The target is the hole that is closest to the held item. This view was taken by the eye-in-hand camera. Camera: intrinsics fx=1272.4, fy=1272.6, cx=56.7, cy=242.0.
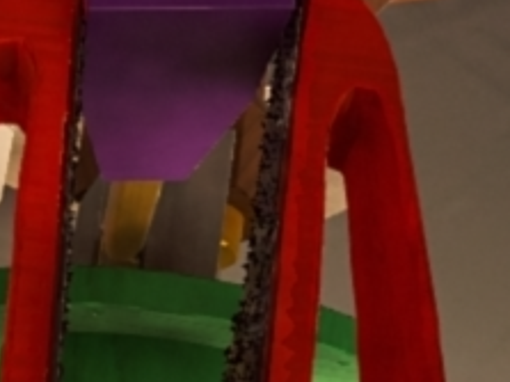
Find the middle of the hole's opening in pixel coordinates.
(119, 251)
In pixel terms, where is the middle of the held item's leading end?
(120, 244)
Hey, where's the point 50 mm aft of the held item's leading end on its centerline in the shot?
(158, 96)
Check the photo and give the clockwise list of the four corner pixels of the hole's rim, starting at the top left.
(101, 227), (144, 233), (137, 274), (94, 268)
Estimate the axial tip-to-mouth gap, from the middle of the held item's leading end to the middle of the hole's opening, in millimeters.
4 mm
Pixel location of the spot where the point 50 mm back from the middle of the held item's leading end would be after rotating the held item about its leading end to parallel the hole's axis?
(111, 80)
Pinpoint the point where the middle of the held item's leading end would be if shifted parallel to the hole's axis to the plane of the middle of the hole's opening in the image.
(121, 252)
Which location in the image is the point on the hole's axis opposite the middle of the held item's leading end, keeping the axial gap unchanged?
(119, 242)
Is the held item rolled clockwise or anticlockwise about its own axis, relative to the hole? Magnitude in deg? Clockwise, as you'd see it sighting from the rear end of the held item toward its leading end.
anticlockwise, 10 degrees
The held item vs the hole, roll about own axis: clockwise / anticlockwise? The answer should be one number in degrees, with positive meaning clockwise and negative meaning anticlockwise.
-10
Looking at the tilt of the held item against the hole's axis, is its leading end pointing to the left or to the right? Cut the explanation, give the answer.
left
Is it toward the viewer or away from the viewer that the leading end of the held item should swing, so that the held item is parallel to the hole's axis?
toward
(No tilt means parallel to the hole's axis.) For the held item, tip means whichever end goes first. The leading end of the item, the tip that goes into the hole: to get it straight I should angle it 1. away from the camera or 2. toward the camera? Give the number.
2
